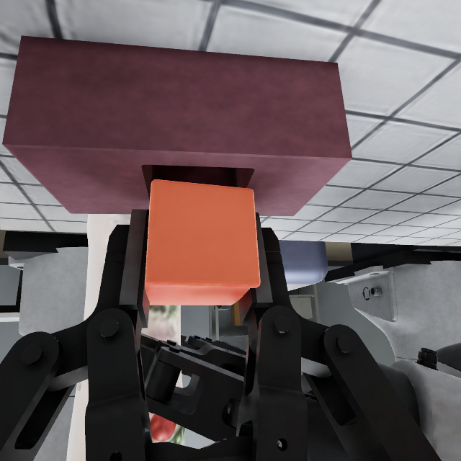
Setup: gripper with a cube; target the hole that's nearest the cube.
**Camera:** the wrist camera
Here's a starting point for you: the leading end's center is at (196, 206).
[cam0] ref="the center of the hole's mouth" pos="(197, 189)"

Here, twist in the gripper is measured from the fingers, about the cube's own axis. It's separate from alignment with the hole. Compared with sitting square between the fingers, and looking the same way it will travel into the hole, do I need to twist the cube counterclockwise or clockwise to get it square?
counterclockwise
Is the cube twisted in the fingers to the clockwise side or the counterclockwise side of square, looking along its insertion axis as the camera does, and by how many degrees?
the clockwise side, 6 degrees
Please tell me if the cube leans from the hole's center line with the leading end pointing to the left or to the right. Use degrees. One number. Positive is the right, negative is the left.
0
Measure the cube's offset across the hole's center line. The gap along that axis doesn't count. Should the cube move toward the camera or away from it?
away
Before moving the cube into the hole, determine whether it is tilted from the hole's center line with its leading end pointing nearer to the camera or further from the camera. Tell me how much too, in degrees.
Further, 6°
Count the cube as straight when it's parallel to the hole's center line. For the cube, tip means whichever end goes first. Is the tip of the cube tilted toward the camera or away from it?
away
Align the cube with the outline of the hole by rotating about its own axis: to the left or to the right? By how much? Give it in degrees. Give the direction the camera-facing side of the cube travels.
Left, 7°
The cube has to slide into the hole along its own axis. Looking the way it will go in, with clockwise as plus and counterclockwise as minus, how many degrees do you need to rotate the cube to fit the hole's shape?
-7°
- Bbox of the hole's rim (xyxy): [140, 164, 255, 207]
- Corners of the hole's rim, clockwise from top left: (140, 164), (255, 168), (237, 207), (151, 205)
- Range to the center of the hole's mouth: 13.2 cm
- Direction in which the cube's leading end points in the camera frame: [-0.04, -0.92, 0.38]
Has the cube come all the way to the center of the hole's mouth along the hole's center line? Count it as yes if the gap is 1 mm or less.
No
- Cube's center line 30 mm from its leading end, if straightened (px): (197, 284)
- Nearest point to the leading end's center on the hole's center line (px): (197, 207)
